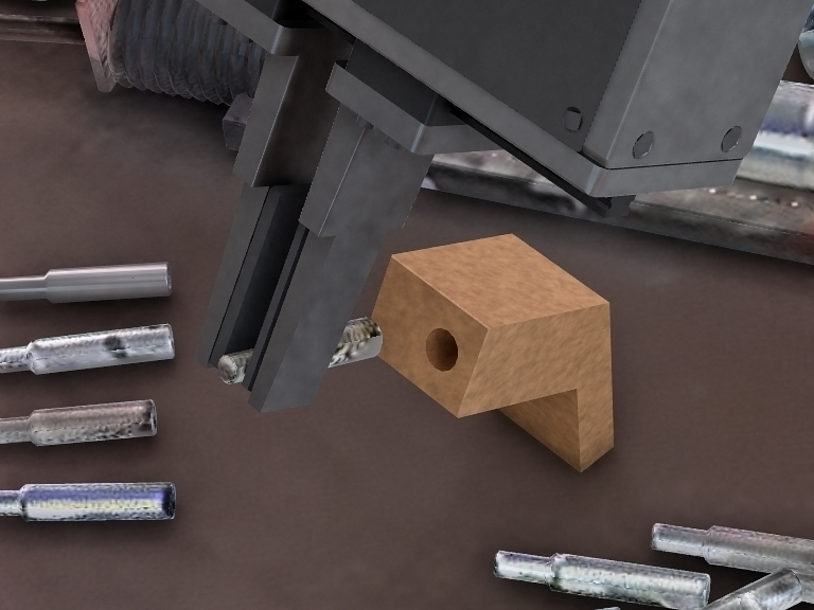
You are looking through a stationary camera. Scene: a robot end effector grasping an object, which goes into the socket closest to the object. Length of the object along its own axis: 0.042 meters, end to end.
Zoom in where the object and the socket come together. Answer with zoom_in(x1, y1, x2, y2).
zoom_in(270, 200, 490, 420)
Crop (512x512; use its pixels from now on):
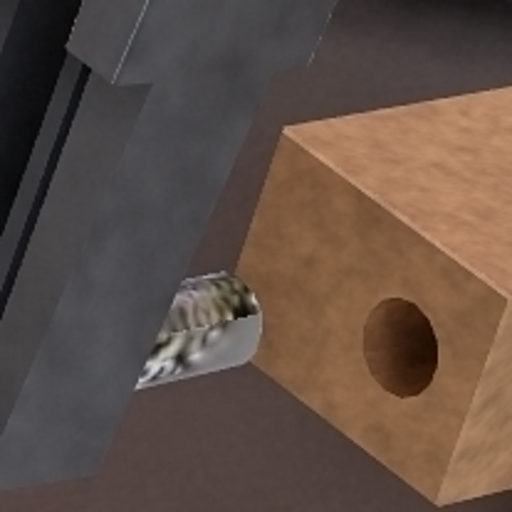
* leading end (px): (230, 318)
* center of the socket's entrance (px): (400, 347)
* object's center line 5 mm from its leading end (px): (192, 327)
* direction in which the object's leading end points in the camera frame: [0.68, -0.15, 0.71]
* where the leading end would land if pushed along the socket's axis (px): (387, 285)
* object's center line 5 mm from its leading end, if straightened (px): (192, 326)
